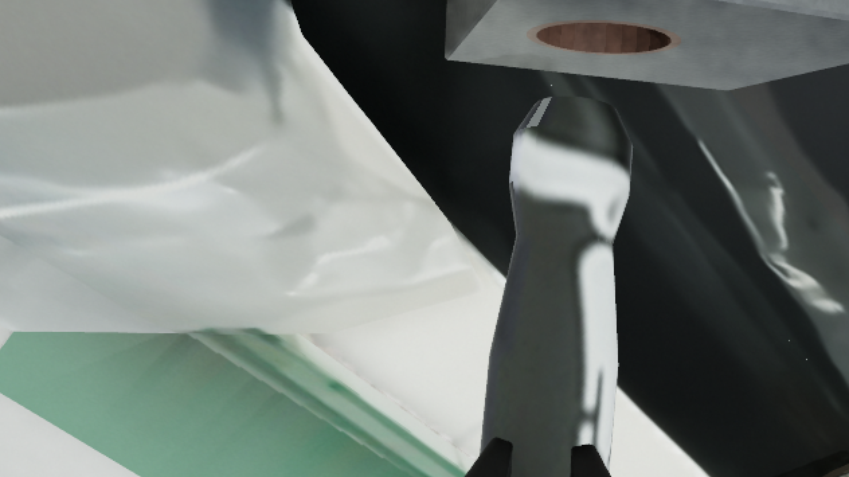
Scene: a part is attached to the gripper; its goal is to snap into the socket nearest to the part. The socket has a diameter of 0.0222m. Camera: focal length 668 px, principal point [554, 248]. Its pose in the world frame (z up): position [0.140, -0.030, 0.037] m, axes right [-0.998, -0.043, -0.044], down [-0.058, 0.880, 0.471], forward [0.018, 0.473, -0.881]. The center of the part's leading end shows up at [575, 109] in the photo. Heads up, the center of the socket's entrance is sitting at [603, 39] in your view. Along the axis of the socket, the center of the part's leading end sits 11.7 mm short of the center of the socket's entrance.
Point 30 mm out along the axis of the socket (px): [592, 219]
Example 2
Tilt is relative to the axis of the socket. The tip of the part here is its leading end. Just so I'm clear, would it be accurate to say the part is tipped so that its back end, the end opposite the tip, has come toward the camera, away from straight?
Yes
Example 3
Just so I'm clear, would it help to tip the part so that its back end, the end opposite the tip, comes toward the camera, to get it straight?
No
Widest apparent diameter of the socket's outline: 135 px
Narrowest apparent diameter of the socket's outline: 30 px
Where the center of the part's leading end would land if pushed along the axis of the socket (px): [580, 38]
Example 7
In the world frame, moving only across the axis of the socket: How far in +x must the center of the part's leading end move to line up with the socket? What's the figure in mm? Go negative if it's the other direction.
-3.9
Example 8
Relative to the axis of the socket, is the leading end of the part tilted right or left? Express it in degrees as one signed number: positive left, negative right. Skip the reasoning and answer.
-1
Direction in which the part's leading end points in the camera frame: [0.09, -0.99, 0.09]
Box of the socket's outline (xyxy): [536, 22, 671, 53]
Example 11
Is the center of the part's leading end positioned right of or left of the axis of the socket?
Left
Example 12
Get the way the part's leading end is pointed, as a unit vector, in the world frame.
[-0.03, -0.84, -0.55]
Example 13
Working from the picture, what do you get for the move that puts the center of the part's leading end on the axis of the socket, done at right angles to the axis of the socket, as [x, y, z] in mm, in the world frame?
[-3.9, -0.1, 0.2]
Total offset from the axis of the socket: 3.9 mm
